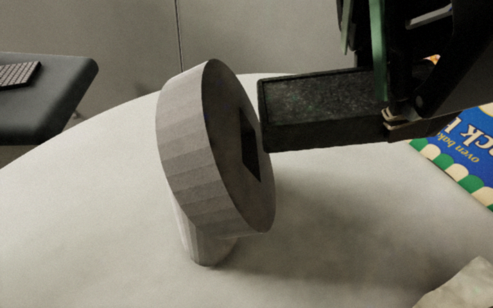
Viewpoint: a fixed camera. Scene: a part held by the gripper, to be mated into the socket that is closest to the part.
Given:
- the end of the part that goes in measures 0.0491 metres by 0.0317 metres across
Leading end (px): (259,116)
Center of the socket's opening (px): (249,144)
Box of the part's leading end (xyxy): [255, 79, 262, 153]
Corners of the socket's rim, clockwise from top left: (238,105), (255,130), (261,183), (242,163)
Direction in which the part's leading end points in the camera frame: [-0.99, 0.10, 0.06]
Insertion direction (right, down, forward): [-0.92, 0.27, 0.30]
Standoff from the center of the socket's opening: 11.3 mm
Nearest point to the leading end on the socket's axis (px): (264,139)
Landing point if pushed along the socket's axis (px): (245,121)
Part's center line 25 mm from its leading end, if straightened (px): (291,105)
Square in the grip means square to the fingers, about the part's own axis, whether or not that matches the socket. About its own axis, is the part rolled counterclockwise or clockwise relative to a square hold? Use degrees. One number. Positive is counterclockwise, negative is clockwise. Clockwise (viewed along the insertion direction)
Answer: 8
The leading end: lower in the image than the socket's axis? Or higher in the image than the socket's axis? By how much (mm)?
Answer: Higher, 17.3 mm
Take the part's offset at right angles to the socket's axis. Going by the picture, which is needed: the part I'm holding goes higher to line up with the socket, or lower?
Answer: lower
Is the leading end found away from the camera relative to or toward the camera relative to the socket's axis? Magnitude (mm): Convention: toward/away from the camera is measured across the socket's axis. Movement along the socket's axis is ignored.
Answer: Hard to tell from this view: probably between 5.0 mm away and 17.0 mm away. A closer look or another angle would help.
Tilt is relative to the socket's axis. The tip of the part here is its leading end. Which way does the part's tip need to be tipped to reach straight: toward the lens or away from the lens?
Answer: Away from the lens, by 13°.
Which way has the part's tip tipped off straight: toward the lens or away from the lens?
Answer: Toward the lens, by 13°.
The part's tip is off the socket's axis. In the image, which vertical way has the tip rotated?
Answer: Up
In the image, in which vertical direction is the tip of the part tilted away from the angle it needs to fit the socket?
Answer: Up
